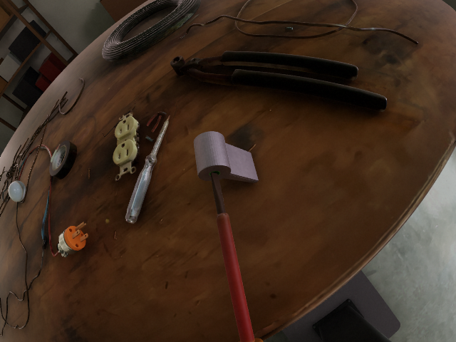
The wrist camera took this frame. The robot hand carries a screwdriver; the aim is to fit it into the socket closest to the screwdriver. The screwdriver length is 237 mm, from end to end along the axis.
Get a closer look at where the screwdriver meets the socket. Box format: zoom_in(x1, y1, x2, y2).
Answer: zoom_in(160, 130, 260, 230)
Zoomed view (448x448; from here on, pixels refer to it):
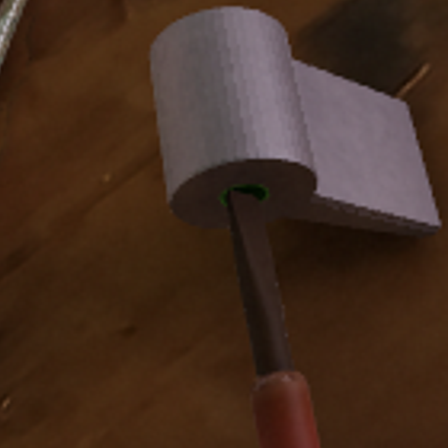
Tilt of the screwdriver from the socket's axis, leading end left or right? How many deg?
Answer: 0°
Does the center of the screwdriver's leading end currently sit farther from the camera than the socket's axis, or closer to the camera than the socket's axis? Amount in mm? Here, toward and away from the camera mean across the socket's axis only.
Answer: 2.9 mm closer
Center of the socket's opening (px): (244, 195)
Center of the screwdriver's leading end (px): (241, 194)
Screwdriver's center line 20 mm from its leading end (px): (263, 310)
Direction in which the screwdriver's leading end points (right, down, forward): [-0.19, -0.87, 0.45]
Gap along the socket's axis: 1.2 mm
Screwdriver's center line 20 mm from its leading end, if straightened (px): (262, 310)
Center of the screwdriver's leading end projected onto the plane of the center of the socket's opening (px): (240, 188)
